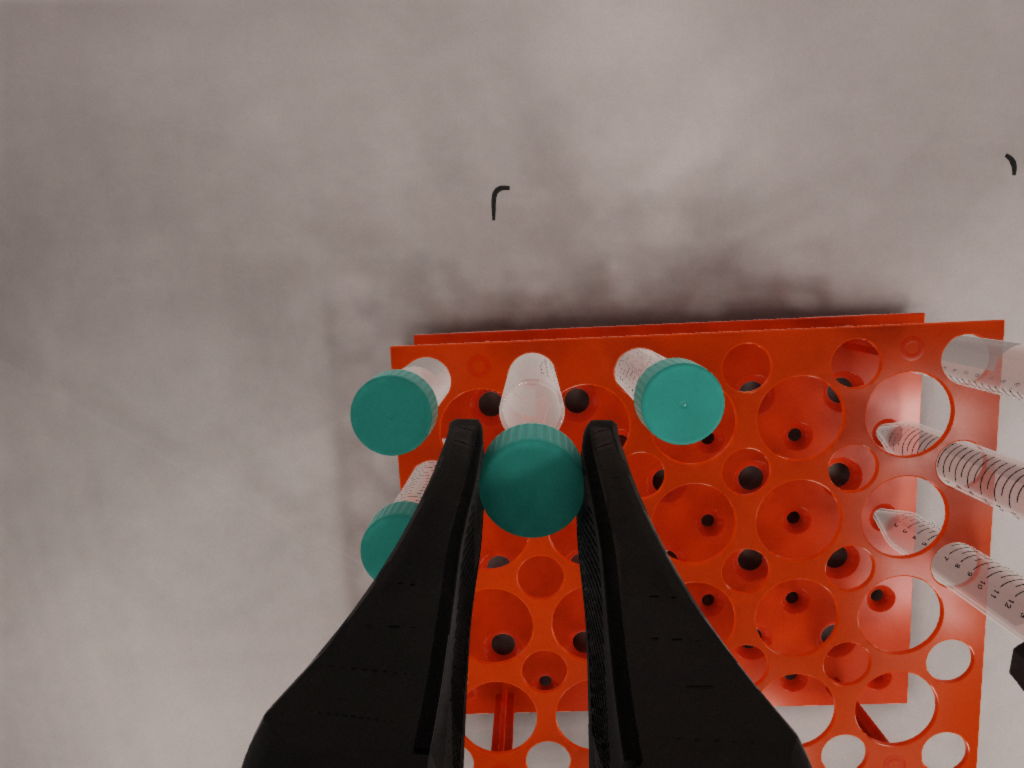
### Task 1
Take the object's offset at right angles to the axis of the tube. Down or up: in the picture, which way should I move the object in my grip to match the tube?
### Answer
up
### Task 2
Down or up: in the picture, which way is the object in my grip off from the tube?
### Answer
down
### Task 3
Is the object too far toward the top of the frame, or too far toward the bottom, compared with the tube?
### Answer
Too far toward the bottom
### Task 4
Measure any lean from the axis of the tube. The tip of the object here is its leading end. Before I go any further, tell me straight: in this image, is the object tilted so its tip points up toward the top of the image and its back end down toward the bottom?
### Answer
Yes
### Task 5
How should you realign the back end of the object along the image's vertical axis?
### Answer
Tilt it up
